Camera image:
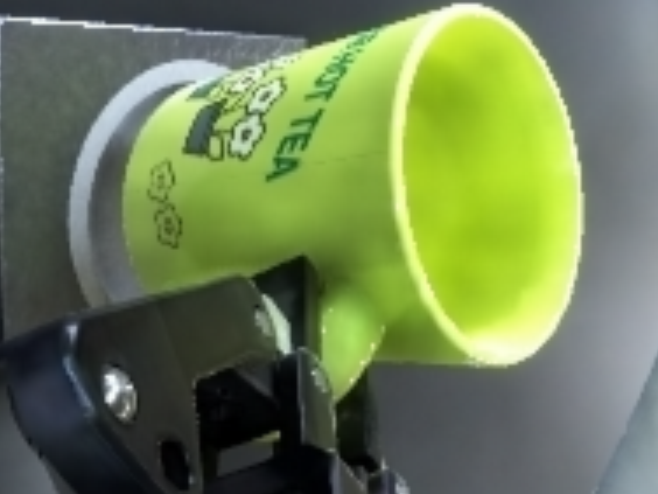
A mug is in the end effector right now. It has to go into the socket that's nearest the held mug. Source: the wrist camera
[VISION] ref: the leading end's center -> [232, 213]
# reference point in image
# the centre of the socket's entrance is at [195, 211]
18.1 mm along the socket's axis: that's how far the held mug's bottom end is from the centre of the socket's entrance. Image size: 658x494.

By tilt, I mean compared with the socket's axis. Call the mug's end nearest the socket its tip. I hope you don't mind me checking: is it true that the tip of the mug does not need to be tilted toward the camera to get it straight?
No

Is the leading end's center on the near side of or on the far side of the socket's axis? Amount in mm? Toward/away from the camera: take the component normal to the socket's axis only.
1 mm to the near side

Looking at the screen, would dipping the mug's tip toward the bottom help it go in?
No

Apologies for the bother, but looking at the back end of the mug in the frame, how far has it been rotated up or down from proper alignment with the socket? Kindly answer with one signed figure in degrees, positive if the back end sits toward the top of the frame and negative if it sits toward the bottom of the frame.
+9°
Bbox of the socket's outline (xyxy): [88, 81, 282, 339]
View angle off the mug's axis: 42°
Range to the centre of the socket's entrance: 27.2 cm
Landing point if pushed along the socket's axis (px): [193, 208]
